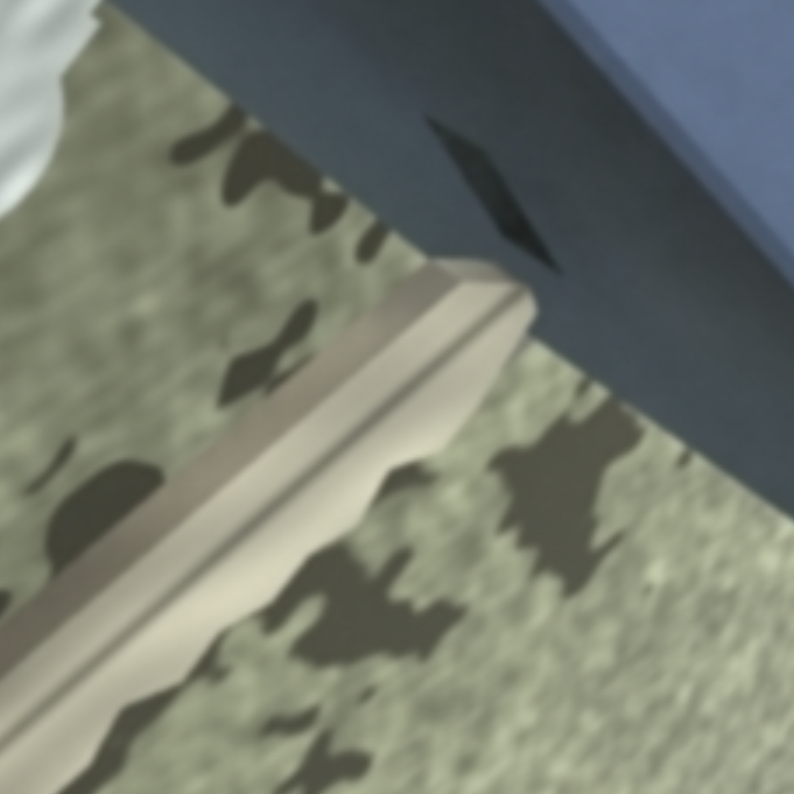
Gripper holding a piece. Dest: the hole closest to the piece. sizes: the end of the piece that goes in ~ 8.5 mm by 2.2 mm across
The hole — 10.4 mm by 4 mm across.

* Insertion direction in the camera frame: [0.68, -0.72, 0.12]
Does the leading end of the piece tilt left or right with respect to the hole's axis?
Right
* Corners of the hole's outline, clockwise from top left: (429, 122), (485, 156), (556, 268), (503, 233)
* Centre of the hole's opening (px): (495, 197)
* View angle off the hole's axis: 78°
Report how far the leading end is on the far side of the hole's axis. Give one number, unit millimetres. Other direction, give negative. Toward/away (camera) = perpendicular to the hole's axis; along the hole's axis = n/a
-5.5
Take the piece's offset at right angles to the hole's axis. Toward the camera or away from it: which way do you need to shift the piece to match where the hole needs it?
Away
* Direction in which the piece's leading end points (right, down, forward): [0.76, -0.62, 0.22]
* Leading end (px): (514, 280)
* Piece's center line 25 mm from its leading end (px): (89, 654)
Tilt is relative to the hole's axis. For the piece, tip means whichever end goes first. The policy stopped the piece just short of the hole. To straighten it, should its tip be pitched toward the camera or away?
Its tip should be pitched toward the camera.
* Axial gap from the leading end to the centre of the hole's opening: 3.5 mm
